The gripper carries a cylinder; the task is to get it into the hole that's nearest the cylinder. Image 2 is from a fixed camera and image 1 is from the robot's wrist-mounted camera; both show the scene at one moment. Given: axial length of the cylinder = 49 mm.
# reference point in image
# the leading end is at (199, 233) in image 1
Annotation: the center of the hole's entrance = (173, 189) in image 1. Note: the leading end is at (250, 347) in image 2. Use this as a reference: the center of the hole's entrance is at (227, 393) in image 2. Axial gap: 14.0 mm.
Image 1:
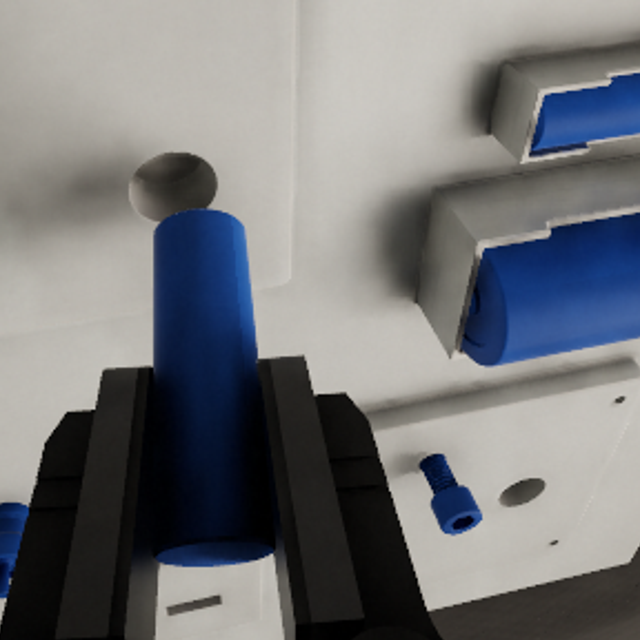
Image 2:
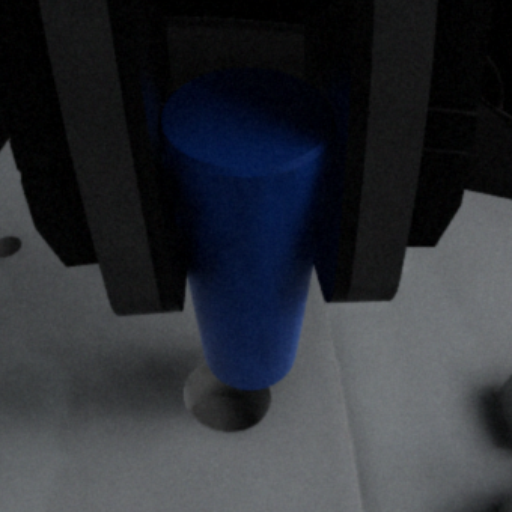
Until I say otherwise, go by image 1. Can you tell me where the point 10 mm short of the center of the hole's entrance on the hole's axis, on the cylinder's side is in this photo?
(181, 222)
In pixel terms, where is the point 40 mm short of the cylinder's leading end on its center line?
(211, 477)
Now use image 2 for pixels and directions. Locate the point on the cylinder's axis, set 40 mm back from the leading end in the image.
(247, 181)
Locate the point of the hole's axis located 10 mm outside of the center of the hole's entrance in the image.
(232, 362)
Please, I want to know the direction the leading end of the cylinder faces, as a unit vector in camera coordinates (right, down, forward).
[0.05, 0.43, 0.90]
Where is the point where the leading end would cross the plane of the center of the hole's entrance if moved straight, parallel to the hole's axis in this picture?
(241, 393)
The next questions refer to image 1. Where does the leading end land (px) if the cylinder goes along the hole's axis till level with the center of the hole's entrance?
(187, 186)
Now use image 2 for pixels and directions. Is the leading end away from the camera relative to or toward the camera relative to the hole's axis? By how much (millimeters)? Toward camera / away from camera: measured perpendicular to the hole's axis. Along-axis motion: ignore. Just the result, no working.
Away, 0.6 mm
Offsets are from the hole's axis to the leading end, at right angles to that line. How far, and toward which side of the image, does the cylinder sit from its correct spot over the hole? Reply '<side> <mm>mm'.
right 2.6mm
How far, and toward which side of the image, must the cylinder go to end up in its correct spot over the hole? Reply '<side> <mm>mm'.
left 2.6mm
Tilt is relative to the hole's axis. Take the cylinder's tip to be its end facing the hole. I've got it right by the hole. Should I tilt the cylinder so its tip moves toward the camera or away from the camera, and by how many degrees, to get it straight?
Tip toward the camera, 16.1°
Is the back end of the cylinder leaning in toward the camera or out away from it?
toward
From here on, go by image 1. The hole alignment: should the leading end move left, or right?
Left
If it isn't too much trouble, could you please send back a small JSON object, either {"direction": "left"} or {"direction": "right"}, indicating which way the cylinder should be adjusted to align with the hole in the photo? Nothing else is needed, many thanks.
{"direction": "left"}
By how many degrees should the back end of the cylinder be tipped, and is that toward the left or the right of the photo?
9.3°, toward the right.
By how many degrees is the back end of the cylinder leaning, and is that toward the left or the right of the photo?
9.3°, toward the left.
